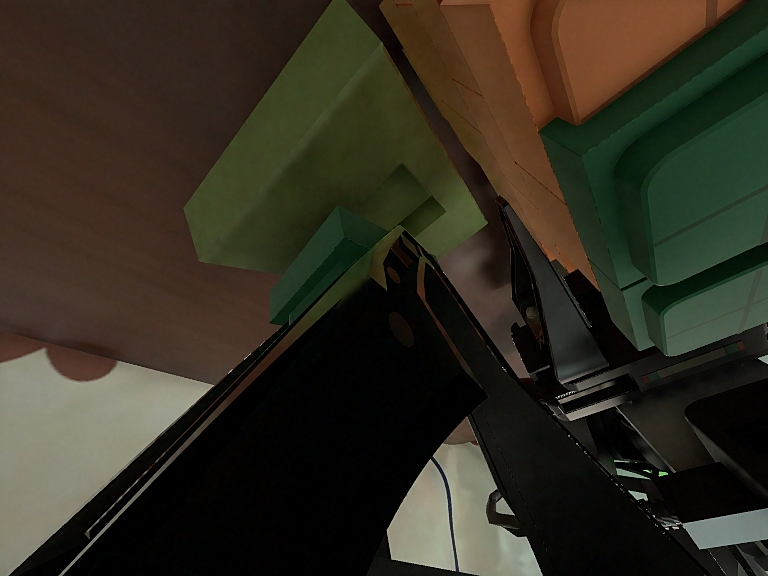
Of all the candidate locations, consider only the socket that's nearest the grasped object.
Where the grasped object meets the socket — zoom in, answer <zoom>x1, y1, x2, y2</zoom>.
<zoom>10, 60, 450, 500</zoom>
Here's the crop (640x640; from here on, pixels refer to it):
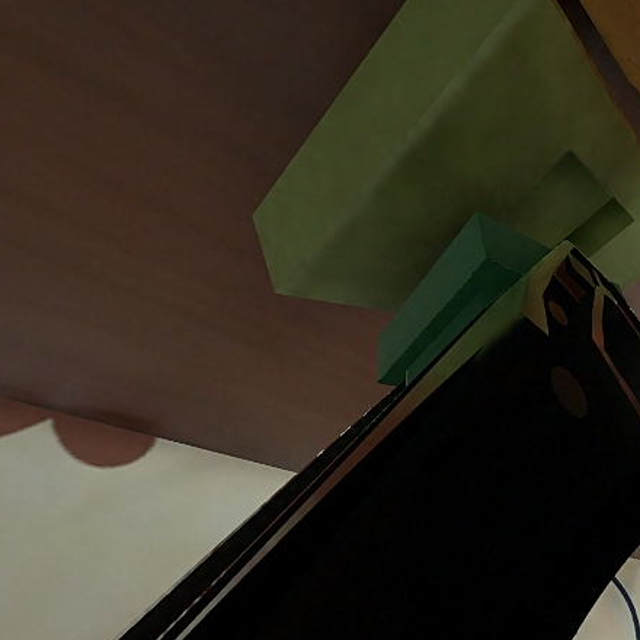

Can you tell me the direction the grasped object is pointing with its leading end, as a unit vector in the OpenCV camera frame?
[-0.22, -0.79, 0.57]

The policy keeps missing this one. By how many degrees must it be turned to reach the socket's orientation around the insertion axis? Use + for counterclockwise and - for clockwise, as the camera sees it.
-11°

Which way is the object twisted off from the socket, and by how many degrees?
Counterclockwise, 11°

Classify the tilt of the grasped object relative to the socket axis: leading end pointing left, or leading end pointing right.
right

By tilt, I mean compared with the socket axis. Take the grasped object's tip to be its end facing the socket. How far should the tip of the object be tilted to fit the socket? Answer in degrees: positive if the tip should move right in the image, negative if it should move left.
-11°

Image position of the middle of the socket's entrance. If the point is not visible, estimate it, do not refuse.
(542, 248)

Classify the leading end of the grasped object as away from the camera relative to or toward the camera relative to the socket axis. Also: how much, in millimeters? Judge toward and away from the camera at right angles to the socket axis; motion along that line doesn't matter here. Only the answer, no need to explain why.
9 mm toward

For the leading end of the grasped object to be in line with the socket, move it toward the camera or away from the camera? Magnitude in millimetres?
9 mm away

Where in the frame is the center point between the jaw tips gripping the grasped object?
(524, 333)

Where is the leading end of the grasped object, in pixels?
(501, 310)

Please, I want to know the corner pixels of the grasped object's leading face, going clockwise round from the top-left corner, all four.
(476, 209), (620, 284), (516, 370), (377, 337)

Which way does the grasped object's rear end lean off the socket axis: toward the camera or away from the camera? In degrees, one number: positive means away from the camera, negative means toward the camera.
-15

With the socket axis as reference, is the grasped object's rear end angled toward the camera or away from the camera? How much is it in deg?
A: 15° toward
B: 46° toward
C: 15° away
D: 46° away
A

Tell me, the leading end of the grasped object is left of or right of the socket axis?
left

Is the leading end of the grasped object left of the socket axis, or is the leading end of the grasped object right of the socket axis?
left

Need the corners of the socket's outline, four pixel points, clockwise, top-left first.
(428, 283), (569, 148), (635, 220), (526, 308)

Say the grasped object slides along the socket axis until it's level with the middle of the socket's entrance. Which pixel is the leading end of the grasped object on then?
(475, 260)
